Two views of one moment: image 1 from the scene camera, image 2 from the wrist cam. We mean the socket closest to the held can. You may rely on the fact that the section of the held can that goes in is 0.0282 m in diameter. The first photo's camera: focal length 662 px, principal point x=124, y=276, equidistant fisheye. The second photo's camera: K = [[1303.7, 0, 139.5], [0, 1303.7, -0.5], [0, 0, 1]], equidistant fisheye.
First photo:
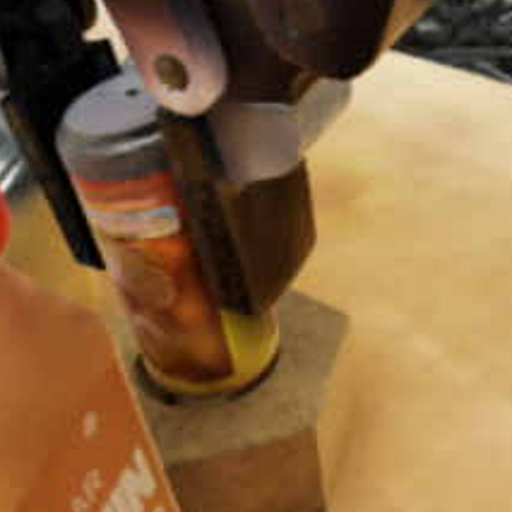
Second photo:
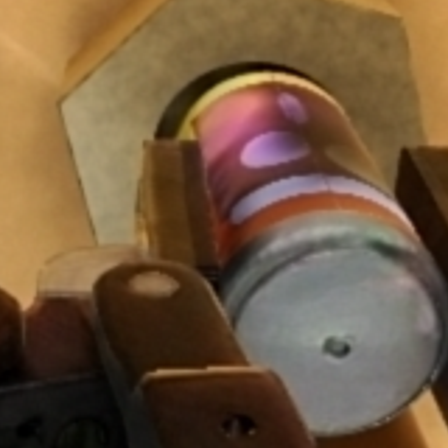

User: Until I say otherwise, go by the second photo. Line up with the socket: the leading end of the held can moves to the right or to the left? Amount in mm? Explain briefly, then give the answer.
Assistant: Leading end at x=263, y=154, socket at x=253, y=158
Gap along the axis ≈ 1.2 mm
Pushed straight in, it lands at x=263, y=152
Its miss has a component of 11.0 px to the right
Scale that way ≈ 6.63 px/mm
Offset = 11.0 / 6.63 = 1.7 mm
Answer: Left, 1.7 mm
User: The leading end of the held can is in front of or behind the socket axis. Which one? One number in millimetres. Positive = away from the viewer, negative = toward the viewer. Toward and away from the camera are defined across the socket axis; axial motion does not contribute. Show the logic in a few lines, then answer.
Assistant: The second photo: leading end at x=263, y=154, socket at x=253, y=158
The first photo: leading end at x=213, y=348, socket at x=206, y=354
Let g be the gap along the axis, d the offset away from the second photo's camera, and s the offset to the right in the second photo
s ≈ 1.7 mm
In the second photo it looks -0.1 mm out along the axis: 0.31 g + 0.95 d - 0.01 s = -0.1
In the first photo it looks 0.7 mm out along the axis: 0.77 g - 0.56 d - 0.31 s = 0.7
Solving: g = 1.2 mm, d = -0.5 mm
Answer: -0.5
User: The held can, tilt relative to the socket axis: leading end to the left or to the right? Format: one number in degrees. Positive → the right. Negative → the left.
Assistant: 0
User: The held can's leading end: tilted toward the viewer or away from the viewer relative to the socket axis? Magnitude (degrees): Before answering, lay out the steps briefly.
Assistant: If it were straight, the held can would be seen about 18° from end-on
It's seen about 24° from end-on
Its back end leans 24 - 18 = 6° away from the viewer, so its leading end points toward the viewer
Answer: Toward, 6°
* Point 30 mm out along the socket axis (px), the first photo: x=170, y=228
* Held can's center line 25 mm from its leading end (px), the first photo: x=179, y=253
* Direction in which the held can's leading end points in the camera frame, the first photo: [0.32, 0.75, 0.58]
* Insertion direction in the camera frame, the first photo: [0.28, 0.81, 0.51]
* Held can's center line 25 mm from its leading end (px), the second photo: x=285, y=228
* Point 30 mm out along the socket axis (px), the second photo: x=271, y=227
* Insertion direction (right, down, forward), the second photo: [0.00, -0.18, 0.98]
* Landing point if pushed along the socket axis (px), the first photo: x=214, y=353
